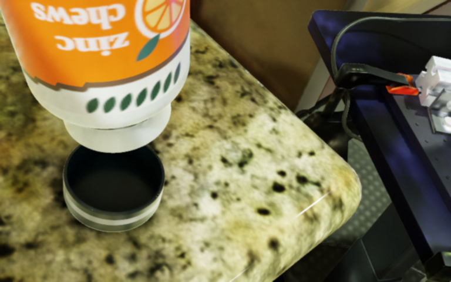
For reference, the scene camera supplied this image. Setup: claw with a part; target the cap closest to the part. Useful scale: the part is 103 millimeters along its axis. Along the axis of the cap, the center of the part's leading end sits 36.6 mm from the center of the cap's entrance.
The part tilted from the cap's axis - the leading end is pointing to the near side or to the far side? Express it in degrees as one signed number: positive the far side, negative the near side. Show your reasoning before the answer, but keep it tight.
Leading end at (117, 109)
30 mm back along its center line: (106, 45)
If it were straight, that would be at (124, 42)
The difference has a component of 3.9 px to the near side
At about 2.17 px/mm, that's 3.9 / 2.17 = 1.8 mm
Its top leans asin(1.8 / 30) = 3° that way, so its leading end points to the far side
Final answer: 3
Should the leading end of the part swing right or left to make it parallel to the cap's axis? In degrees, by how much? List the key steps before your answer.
Leading end at (117, 109)
30 mm back along its center line: (106, 45)
If it were straight, that would be at (124, 42)
The difference has a component of 17.7 px left
At about 3.39 px/mm, that's 17.7 / 3.39 = 5.2 mm
Its top leans asin(5.2 / 30) = 10° that way, so its leading end points right
Final answer: Left, 10 deg
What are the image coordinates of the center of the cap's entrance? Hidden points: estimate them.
(115, 172)
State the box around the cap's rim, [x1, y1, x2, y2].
[66, 136, 161, 211]
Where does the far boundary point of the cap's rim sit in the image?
(119, 136)
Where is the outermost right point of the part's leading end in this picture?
(171, 109)
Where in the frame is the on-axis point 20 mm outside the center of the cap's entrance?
(119, 140)
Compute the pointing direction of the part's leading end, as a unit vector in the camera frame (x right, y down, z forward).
[-0.05, 0.60, 0.80]
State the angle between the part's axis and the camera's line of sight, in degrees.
41 deg
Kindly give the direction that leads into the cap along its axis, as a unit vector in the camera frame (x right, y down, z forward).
[-0.22, 0.63, 0.74]
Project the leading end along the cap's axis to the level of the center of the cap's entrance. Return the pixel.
(111, 172)
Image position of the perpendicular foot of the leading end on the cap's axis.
(122, 109)
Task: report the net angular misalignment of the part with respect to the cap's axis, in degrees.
11 deg
